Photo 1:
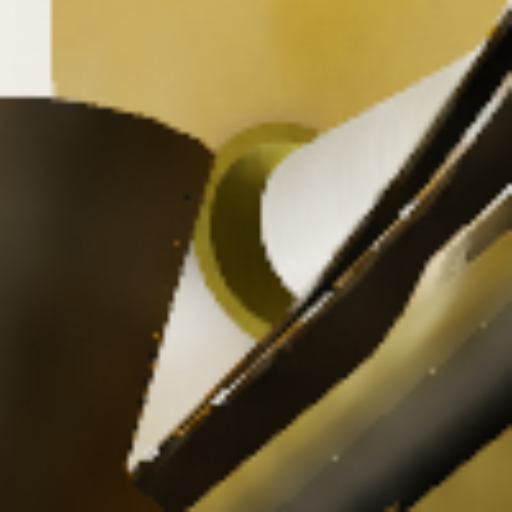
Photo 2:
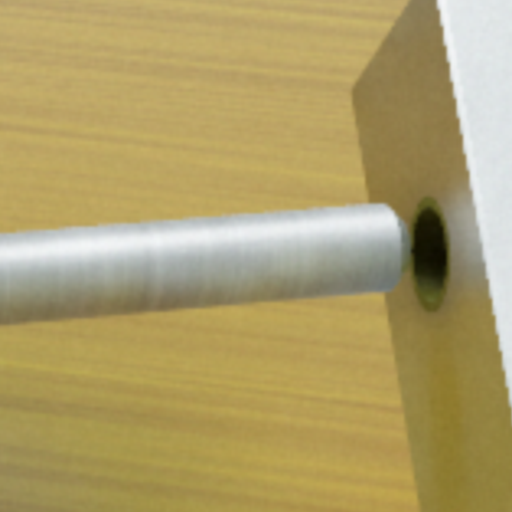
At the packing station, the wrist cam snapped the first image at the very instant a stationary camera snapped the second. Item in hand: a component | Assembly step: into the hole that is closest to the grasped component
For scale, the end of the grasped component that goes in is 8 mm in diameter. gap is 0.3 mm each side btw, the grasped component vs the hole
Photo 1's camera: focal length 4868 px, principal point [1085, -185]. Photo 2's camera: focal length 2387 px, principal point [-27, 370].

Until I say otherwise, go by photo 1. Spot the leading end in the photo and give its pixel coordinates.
[322, 239]
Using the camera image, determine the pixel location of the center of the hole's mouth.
[293, 237]
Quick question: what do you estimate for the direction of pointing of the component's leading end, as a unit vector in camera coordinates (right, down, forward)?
[-0.64, 0.34, 0.69]
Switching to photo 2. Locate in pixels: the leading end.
[399, 246]
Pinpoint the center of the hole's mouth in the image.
[429, 254]
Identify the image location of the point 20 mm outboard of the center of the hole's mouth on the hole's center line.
[217, 263]
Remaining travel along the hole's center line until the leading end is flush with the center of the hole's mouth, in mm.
3 mm
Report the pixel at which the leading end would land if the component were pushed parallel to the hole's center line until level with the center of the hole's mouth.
[429, 245]
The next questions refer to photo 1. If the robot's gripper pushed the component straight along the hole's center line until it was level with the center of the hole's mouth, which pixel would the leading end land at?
[287, 253]
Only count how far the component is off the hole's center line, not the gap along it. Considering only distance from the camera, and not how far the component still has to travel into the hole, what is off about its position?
It is too close to the camera
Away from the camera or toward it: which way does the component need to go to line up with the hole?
away
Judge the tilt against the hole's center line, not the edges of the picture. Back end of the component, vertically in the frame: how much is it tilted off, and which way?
4°, up
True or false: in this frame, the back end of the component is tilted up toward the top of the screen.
True
